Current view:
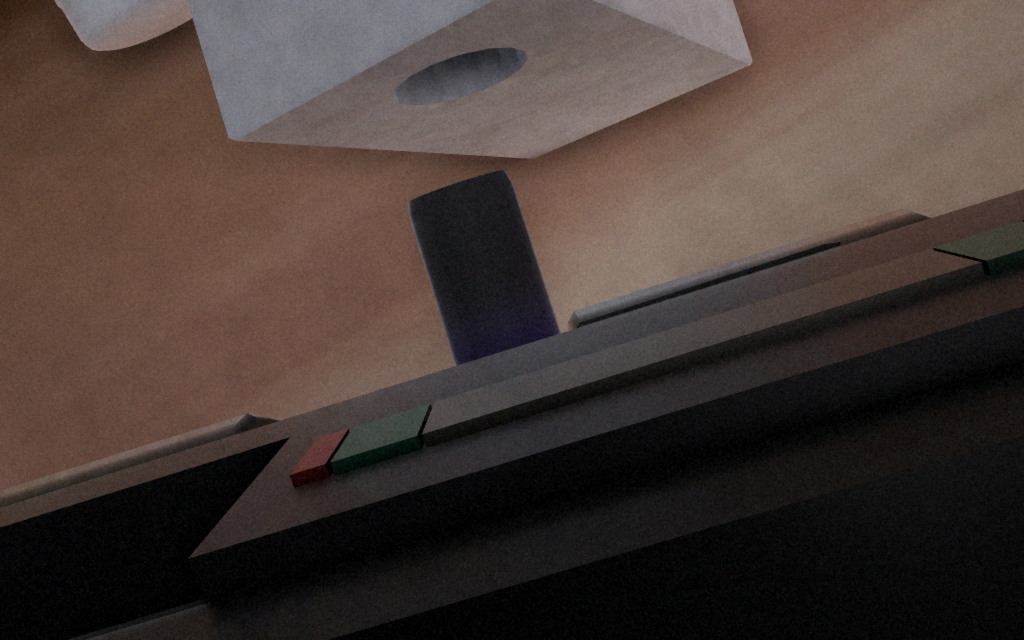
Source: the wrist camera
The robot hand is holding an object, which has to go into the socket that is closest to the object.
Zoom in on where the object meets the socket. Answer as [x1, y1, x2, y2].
[190, 30, 600, 440]
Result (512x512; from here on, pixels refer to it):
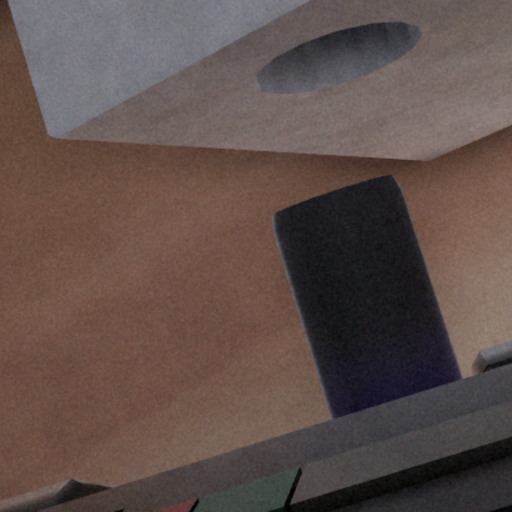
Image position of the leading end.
(332, 195)
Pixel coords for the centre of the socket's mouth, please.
(338, 59)
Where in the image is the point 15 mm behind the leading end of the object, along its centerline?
(379, 334)
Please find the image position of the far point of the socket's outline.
(343, 83)
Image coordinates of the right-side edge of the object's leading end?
(396, 174)
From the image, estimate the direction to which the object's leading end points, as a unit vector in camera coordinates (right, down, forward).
[-0.32, -0.95, -0.08]
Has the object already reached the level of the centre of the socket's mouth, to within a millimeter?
No
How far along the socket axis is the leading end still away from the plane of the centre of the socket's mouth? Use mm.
13.3 mm
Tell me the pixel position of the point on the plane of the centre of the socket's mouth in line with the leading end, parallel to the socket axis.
(294, 72)
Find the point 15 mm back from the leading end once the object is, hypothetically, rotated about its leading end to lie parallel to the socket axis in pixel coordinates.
(376, 334)
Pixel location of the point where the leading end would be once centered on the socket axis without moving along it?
(376, 182)
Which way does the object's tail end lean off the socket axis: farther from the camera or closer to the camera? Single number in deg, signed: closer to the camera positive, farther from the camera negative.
-7
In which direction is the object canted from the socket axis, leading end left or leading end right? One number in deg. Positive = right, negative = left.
-1
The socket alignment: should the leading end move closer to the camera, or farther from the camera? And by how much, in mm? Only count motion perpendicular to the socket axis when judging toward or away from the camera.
Farther, 0.1 mm
